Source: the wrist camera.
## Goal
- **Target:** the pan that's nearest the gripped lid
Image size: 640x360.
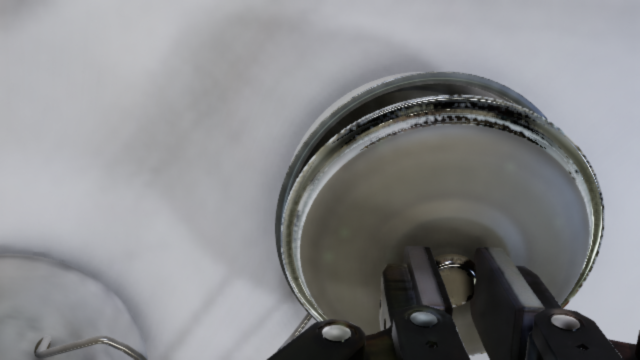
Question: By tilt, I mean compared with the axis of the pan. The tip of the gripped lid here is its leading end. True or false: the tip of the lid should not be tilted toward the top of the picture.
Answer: True
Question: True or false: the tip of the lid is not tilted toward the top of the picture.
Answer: False
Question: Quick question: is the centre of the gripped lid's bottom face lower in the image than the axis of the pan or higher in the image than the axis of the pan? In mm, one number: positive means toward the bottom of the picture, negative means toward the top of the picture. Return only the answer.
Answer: -0.1
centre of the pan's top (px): (428, 224)
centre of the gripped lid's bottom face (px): (439, 243)
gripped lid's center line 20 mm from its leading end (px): (450, 286)
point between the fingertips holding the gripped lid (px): (448, 279)
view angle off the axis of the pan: 29°
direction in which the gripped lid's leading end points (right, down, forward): [0.02, -0.49, 0.87]
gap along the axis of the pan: 14.1 mm
